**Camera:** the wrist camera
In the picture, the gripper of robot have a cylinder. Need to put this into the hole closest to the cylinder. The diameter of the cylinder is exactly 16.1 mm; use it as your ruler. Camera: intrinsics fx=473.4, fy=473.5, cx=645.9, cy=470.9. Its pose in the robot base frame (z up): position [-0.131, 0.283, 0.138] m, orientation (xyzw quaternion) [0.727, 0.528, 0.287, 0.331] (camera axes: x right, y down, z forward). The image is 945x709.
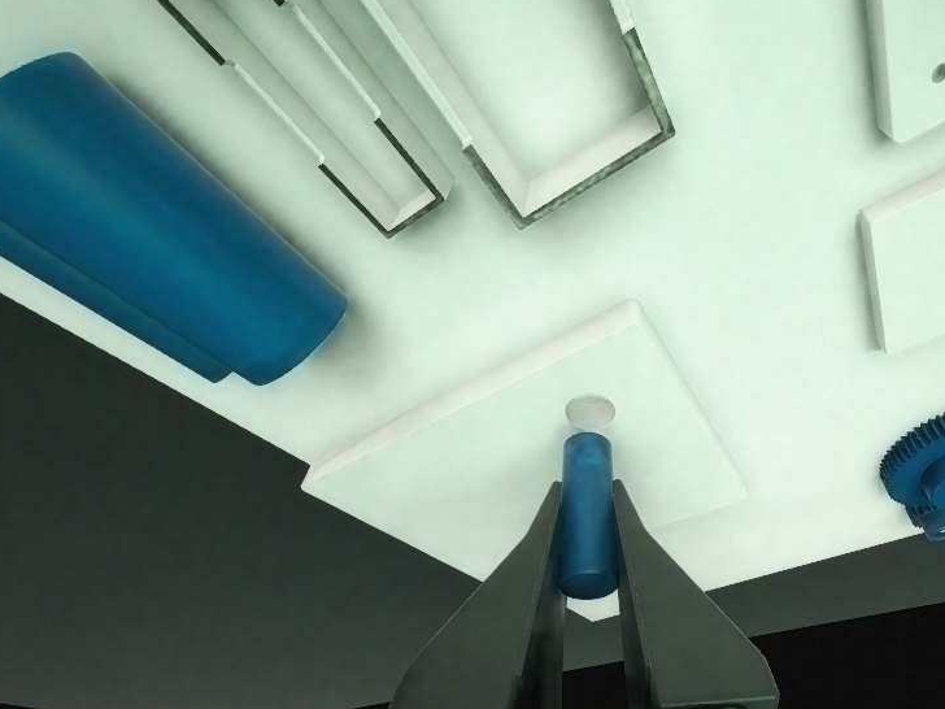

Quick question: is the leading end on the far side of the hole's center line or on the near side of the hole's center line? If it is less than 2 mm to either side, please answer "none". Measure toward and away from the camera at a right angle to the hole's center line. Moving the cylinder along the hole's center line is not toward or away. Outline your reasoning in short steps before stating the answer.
Leading end at (587,448), hole at (590,412)
Gap along the axis ≈ 15.1 mm
Pushed straight in, it lands at (588,415)
Its miss has a component of 2.8 px to the far side
Scale that way ≈ 2.06 px/mm
Offset = 2.8 / 2.06 = 1.4 mm
Answer: none

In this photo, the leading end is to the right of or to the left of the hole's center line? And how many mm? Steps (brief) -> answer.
Leading end at (587,448), hole at (590,412)
Gap along the axis ≈ 15.1 mm
Pushed straight in, it lands at (588,415)
Its miss has a component of 2.4 px left
Scale that way ≈ 2.9 px/mm
Offset = 2.4 / 2.9 = 0.8 mm
Answer: Left, 0.8 mm

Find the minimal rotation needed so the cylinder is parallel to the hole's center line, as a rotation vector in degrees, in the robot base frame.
[2, 2, 0]

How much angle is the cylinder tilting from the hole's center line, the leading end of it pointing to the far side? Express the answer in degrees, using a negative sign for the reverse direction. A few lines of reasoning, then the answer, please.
Leading end at (587,448)
30 mm back along its center line: (588,524)
If it were straight, that would be at (586,526)
The difference has a component of 2.1 px to the near side
At about 1.84 px/mm, that's 2.1 / 1.84 = 1.1 mm
Its rear end leans asin(1.1 / 30) = 2° that way, so its leading end points to the far side
Answer: 2

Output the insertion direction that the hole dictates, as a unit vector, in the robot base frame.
[0.00, 0.00, -1.00]

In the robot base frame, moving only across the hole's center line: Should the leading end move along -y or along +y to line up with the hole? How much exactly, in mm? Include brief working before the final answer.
Move right ≈ 0.8 mm, along [0.37, 0.93, 0.00]
Move to the far side ≈ -1.3 mm, along [0.93, -0.37, 0.00]
y: 0.8 × 0.93 + -1.3 × -0.37 = 1.2 mm
Answer: +y, 1.2 mm
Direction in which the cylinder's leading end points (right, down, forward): [-0.08, -0.76, 0.64]
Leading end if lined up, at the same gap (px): (590,445)
